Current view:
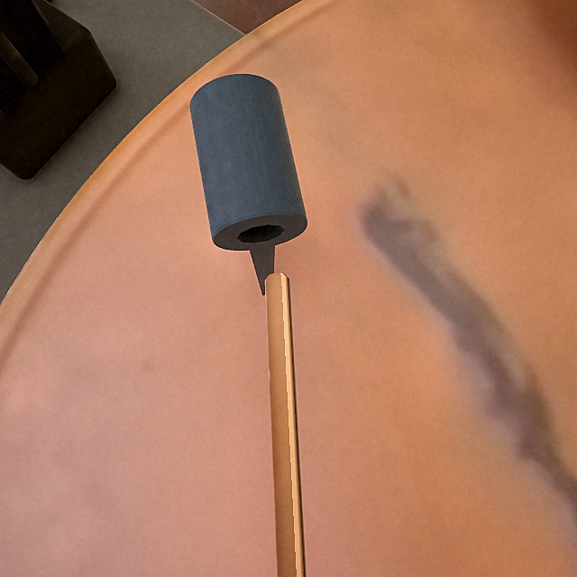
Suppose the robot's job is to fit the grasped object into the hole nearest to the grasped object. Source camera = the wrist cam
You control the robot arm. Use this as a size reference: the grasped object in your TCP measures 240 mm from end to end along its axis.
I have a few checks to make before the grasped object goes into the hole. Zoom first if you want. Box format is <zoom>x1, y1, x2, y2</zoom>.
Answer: <zoom>150, 160, 360, 370</zoom>
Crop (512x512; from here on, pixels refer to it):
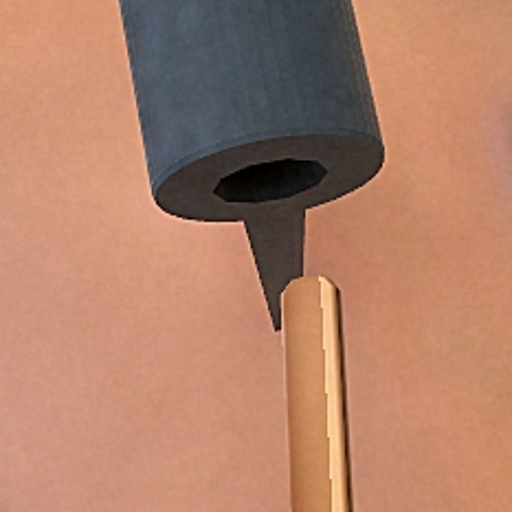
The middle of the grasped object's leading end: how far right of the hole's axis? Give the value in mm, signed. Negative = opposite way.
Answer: 1.8
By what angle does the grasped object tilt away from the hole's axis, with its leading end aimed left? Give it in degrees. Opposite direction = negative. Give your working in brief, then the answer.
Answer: Leading end at [310, 284]
20 mm back along its center line: [320, 495]
If it were straight, that would be at [352, 494]
The difference has a component of 31.1 px left
At about 11.14 px/mm, that's 31.1 / 11.14 = 2.8 mm
Its tail end leans asin(2.8 / 20) = 8° that way, so its leading end points right
Final answer: -8
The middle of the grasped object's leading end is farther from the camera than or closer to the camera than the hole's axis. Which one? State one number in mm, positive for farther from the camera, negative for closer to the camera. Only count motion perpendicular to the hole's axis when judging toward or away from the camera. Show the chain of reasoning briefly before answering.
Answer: Leading end at [310, 284], hole at [270, 182]
Gap along the axis ≈ 8.3 mm
Pushed straight in, it lands at [294, 201]
Its miss has a component of 23.7 px farther from the camera
Scale that way ≈ 3.45 px/mm
Offset = 23.7 / 3.45 = 6.9 mm
Final answer: 6.9
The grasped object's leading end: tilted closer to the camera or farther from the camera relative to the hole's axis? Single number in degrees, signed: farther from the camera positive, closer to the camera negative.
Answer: 7
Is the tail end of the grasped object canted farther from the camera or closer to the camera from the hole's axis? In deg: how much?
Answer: 7° closer
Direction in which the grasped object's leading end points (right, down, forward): [-0.05, -0.95, 0.32]
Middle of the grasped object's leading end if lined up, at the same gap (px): [287, 270]
